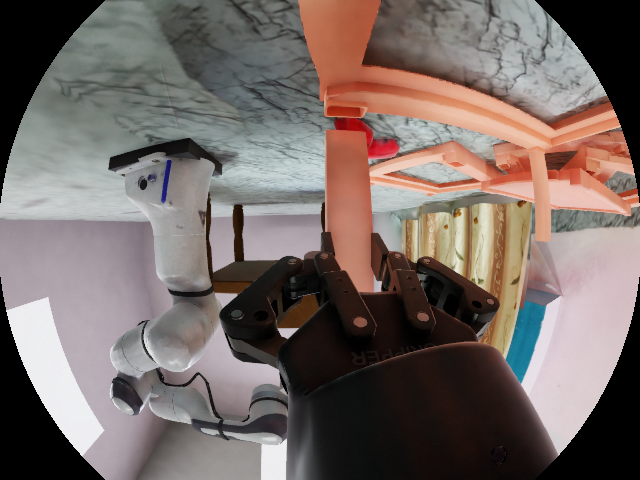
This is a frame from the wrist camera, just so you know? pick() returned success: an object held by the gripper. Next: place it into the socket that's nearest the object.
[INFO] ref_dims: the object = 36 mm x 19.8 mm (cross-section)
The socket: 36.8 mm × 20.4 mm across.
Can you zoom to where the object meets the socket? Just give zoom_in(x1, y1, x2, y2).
zoom_in(200, 30, 460, 290)
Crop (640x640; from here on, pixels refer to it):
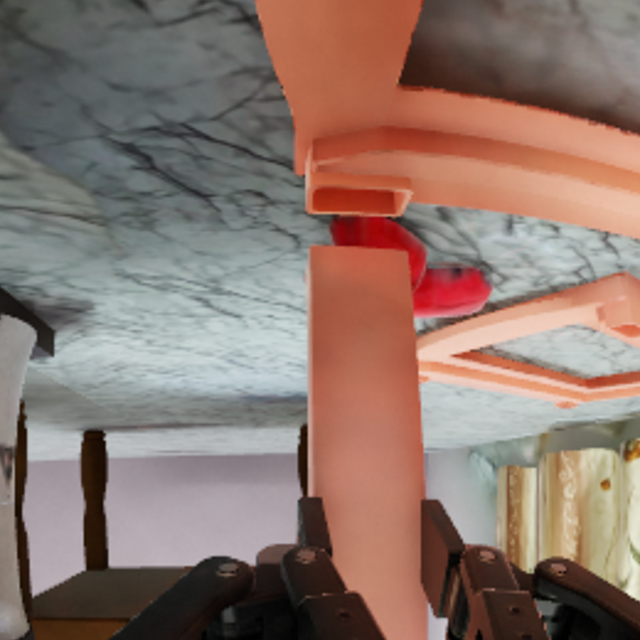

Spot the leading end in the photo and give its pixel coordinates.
(356, 261)

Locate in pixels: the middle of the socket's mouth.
(358, 201)

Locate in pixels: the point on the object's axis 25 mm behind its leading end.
(359, 320)

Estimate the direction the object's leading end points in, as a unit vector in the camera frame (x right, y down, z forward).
[0.00, -0.99, 0.12]

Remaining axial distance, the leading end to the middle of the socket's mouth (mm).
31 mm

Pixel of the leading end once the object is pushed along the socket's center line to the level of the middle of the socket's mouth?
(352, 192)

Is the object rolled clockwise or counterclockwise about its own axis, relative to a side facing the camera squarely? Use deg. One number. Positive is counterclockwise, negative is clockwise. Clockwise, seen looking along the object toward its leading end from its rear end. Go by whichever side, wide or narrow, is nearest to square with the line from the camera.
-10.0

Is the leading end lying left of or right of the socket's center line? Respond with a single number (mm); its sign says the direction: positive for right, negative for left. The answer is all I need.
-2

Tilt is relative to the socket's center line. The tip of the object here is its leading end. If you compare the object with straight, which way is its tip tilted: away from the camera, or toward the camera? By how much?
Away from the camera, 9.6 degrees

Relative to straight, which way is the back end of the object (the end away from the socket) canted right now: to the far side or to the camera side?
Camera side

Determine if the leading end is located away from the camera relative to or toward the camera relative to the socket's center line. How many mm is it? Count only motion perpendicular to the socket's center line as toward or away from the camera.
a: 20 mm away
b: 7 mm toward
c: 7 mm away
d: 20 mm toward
b

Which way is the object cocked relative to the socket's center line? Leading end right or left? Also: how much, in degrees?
Left, 0.5°
